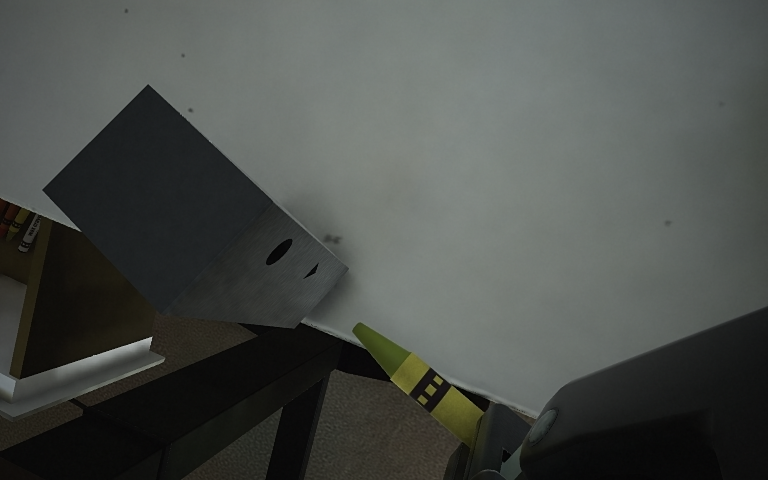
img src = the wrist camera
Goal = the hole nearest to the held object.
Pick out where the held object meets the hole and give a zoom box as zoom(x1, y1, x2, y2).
zoom(200, 210, 450, 460)
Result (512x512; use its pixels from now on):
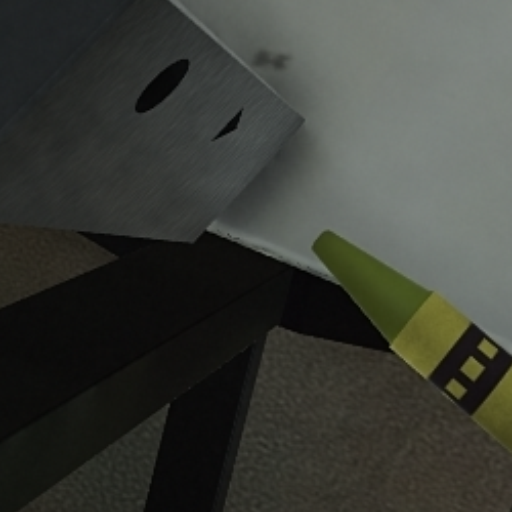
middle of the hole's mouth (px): (162, 86)
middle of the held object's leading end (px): (318, 238)
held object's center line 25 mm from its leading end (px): (494, 388)
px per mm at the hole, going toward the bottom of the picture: 9.4
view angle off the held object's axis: 82°
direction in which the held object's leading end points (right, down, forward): [-0.76, -0.61, 0.20]
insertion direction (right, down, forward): [-0.73, -0.66, 0.19]
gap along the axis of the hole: 22.4 mm
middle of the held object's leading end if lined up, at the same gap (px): (312, 229)
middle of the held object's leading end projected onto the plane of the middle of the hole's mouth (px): (179, 104)
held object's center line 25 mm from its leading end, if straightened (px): (485, 398)
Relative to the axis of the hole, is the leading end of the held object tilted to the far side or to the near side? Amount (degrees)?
far side, 1°
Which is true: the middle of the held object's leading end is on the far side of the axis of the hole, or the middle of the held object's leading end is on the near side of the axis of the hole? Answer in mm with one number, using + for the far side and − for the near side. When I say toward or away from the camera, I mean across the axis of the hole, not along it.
9.3
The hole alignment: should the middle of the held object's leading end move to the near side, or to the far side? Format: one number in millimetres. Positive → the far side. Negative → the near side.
-9.3
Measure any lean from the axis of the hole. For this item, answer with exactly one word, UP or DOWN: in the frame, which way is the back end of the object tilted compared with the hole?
UP
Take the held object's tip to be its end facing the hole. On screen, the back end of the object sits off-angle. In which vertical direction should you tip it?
Down
